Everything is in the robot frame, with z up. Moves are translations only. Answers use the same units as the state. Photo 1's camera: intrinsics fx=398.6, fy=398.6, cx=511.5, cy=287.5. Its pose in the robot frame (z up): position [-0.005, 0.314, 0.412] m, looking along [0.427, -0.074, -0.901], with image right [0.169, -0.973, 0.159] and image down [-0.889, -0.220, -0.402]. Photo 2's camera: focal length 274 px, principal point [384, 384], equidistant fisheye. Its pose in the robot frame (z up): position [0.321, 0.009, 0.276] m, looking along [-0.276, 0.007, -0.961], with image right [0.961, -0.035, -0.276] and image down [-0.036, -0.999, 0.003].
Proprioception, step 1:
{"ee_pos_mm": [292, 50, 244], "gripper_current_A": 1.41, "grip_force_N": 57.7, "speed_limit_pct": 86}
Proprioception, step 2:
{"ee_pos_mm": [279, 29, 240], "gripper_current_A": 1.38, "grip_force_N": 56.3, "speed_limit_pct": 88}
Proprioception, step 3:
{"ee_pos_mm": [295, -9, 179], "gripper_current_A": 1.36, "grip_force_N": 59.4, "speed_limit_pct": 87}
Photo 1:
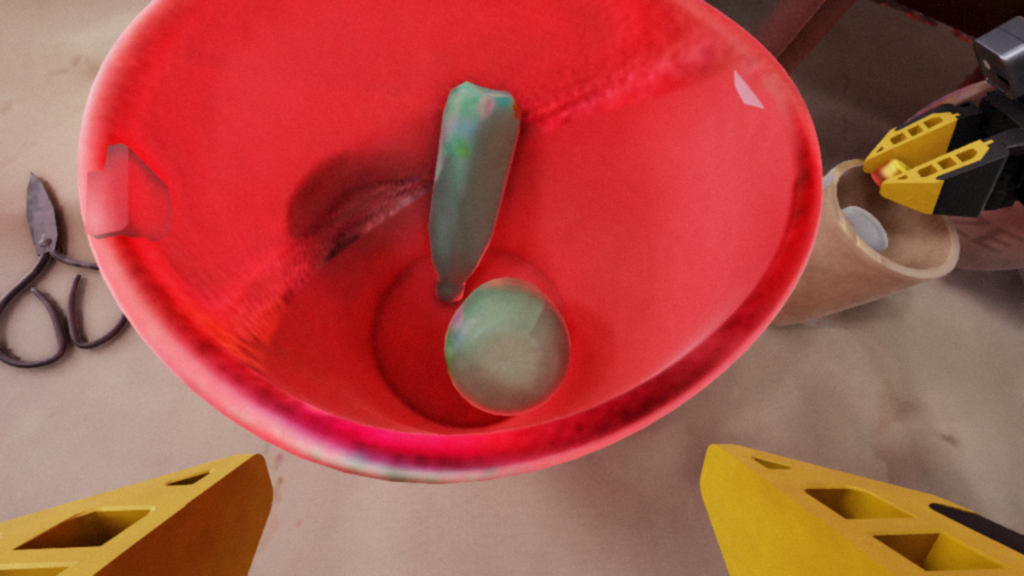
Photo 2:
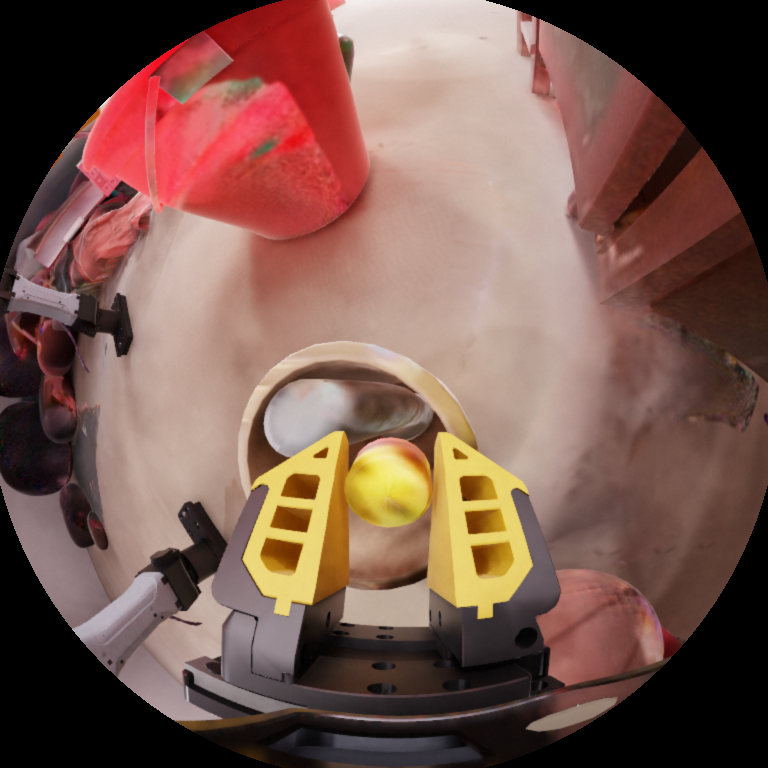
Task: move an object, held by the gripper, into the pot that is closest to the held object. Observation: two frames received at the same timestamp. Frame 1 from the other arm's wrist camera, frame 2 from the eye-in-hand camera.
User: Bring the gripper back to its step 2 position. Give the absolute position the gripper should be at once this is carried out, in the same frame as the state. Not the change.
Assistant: [279, 29, 240]
